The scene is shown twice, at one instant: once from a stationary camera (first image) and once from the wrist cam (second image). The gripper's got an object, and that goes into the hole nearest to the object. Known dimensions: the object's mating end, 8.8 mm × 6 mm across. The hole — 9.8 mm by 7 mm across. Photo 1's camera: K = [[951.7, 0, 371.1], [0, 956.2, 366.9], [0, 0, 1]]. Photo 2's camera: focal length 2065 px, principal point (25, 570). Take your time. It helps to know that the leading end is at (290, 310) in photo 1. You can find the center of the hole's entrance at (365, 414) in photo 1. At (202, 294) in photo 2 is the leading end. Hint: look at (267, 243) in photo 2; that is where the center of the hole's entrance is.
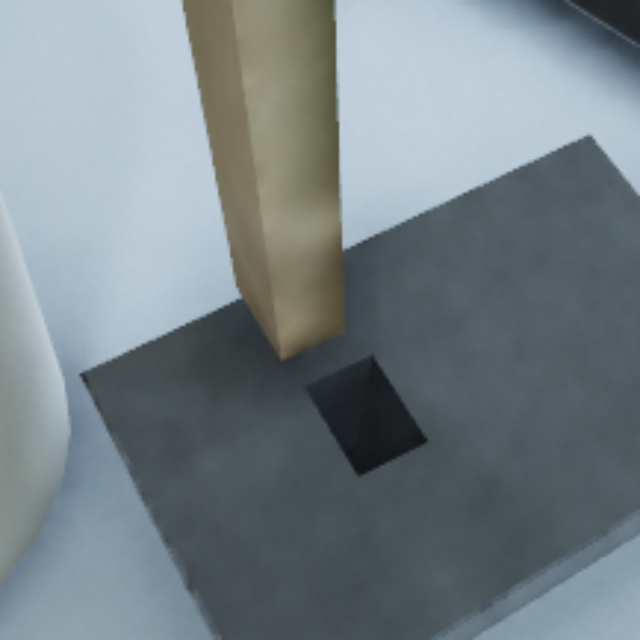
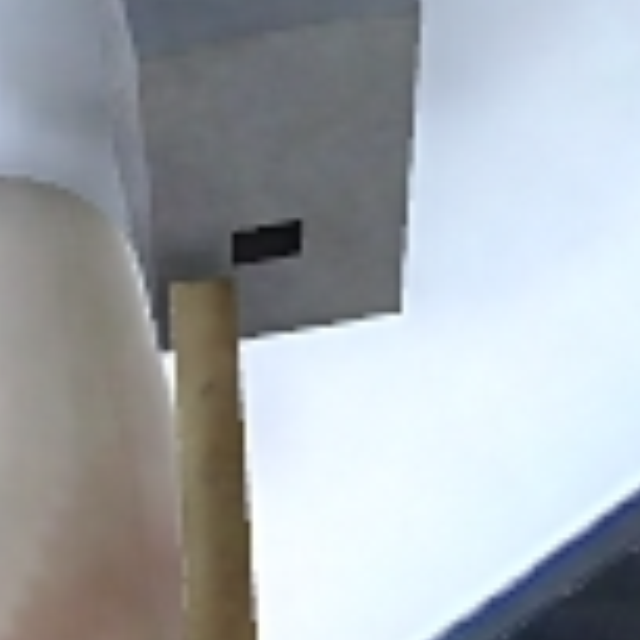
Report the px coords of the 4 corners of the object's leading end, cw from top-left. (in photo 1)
(236, 289), (297, 261), (344, 331), (282, 362)

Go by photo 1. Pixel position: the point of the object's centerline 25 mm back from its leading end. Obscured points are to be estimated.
(265, 87)

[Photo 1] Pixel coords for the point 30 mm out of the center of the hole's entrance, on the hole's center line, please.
(403, 231)

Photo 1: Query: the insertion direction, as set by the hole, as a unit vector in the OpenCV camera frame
[-0.08, 0.41, 0.91]

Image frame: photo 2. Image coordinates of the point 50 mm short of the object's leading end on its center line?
(220, 605)

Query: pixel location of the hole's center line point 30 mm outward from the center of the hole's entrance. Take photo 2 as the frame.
(314, 414)

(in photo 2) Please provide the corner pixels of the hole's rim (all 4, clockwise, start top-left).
(230, 231), (302, 219), (302, 254), (232, 266)

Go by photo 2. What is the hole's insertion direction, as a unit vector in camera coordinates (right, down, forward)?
[-0.14, -0.82, 0.56]

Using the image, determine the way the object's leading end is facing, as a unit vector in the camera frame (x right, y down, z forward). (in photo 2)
[0.00, -0.84, 0.55]

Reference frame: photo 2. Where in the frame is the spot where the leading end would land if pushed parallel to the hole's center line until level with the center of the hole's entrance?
(195, 266)

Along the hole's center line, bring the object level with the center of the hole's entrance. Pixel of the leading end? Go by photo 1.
(289, 336)

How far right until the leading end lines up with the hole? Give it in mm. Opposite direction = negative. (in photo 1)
7.5

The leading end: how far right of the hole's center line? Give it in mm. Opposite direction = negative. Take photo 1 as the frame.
-7.5

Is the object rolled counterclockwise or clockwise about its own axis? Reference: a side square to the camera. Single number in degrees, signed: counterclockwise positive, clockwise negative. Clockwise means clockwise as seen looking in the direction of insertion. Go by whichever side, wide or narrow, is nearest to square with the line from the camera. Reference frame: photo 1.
23

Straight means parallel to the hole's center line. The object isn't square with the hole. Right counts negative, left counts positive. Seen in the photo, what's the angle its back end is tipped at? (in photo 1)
5°

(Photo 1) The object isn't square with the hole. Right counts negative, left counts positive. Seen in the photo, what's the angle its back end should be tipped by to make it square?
-5°

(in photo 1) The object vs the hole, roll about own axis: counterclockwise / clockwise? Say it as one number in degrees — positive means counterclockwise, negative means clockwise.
-1

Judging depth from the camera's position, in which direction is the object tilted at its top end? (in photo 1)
Away from the camera's position

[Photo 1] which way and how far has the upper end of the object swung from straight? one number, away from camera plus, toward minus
+7°

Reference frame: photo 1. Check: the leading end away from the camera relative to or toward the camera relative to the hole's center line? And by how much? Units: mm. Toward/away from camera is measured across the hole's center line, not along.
Away, 6.9 mm

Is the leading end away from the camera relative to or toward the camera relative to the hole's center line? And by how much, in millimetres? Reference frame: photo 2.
Away, 0.7 mm

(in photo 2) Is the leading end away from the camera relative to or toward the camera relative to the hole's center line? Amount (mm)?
Away, 0.7 mm
